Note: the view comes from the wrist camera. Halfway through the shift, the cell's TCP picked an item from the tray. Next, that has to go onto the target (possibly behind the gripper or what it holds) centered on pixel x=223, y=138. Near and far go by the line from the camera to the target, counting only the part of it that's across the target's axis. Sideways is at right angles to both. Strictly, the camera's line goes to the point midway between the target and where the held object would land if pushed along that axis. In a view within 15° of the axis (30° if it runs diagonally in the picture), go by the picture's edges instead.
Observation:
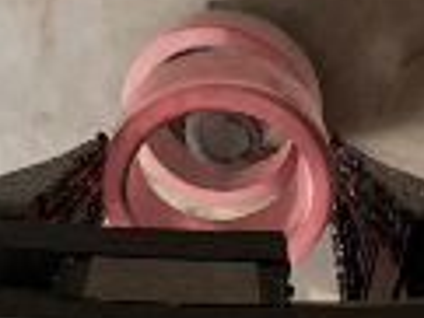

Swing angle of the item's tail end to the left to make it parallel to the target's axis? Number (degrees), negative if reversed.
13

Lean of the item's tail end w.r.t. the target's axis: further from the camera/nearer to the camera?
nearer

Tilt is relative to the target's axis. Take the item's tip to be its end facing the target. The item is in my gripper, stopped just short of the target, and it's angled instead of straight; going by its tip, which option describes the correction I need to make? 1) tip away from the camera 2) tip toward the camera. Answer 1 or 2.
2

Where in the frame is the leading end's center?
(219, 150)

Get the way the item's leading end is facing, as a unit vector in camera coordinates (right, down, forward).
[0.09, -0.32, 0.94]

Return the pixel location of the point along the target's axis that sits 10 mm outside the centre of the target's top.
(216, 151)

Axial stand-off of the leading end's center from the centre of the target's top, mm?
8.5 mm

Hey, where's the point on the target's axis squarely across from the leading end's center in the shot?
(217, 149)

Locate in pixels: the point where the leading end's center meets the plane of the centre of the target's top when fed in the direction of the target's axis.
(225, 139)
